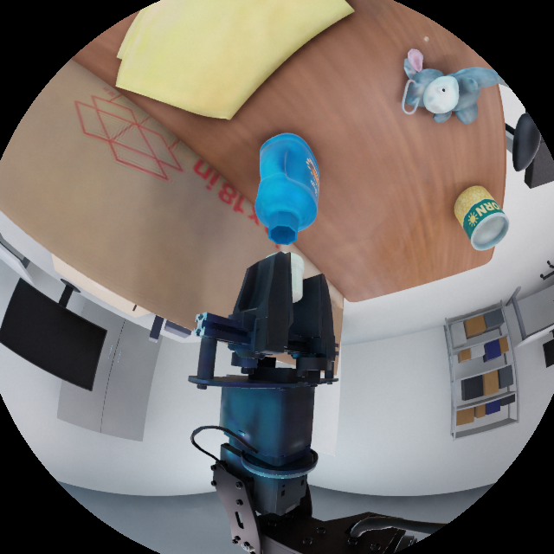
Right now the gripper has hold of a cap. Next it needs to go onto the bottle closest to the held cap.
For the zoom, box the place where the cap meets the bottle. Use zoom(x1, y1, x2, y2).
zoom(230, 170, 330, 270)
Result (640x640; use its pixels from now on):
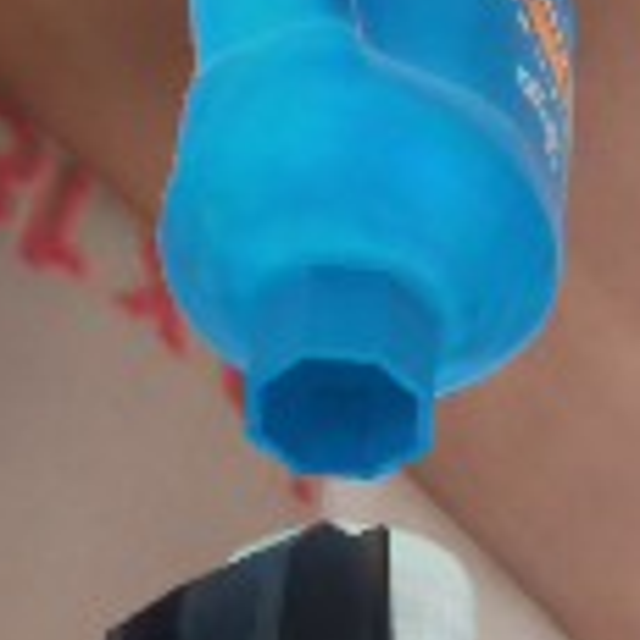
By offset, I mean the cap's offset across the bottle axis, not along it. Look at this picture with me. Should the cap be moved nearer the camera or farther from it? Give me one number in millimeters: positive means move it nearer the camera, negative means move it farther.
+5 mm
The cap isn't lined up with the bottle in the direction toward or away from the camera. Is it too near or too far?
Too far
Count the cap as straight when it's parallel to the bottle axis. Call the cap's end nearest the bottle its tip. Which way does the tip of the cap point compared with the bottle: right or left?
Left
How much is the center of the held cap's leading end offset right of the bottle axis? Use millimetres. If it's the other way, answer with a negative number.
2
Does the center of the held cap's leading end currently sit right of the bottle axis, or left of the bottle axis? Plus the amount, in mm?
right, 2 mm
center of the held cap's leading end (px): (339, 596)
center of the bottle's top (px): (338, 416)
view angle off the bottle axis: 46°
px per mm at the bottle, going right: 9.8
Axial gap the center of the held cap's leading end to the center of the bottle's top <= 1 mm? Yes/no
no
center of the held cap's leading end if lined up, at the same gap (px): (321, 561)
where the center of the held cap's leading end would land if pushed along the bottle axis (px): (355, 452)
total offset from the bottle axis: 6 mm
